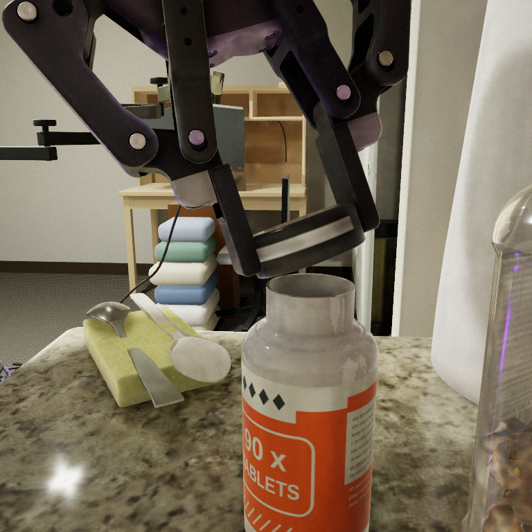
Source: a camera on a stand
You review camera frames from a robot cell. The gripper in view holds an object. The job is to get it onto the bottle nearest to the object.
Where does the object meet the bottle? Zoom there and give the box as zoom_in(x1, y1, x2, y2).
zoom_in(260, 170, 410, 320)
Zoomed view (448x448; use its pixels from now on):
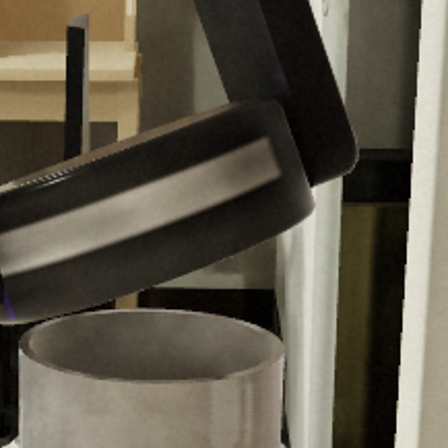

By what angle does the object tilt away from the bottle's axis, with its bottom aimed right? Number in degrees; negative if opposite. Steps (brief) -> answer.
Bottom at [153, 265]
10 mm back along its center line: [125, 185]
If it were straight, that would be at [155, 181]
The difference has a component of 30.2 px left
At about 8.58 px/mm, that's 30.2 / 8.58 = 3.5 mm
Its tail end leans asin(3.5 / 10) = 20° that way, so its bottom points right
Answer: 20

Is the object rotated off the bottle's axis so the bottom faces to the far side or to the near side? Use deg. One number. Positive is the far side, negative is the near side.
-7
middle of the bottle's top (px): [150, 343]
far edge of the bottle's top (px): [151, 308]
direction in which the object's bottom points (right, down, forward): [0.34, 0.93, 0.09]
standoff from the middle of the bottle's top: 9.8 mm
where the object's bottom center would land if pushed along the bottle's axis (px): [152, 344]
